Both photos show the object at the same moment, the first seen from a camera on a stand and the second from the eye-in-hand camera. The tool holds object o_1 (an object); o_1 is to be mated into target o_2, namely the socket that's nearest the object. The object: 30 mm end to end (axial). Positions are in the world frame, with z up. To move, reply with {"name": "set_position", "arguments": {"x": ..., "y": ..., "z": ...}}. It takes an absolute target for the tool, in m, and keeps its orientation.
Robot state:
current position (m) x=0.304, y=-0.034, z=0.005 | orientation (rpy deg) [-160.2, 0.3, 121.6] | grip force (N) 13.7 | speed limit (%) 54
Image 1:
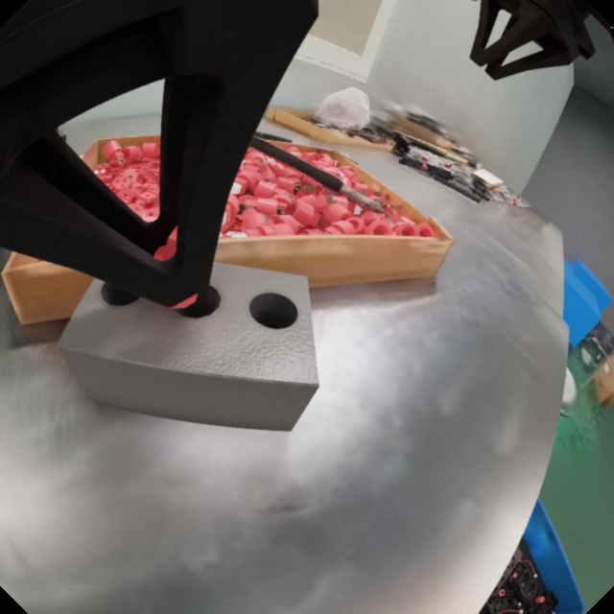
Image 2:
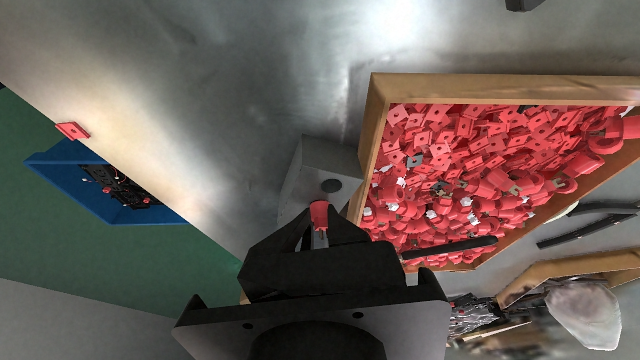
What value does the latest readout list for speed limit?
54%

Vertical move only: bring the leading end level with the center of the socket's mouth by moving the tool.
{"name": "set_position", "arguments": {"x": 0.304, "y": -0.034, "z": 0.001}}
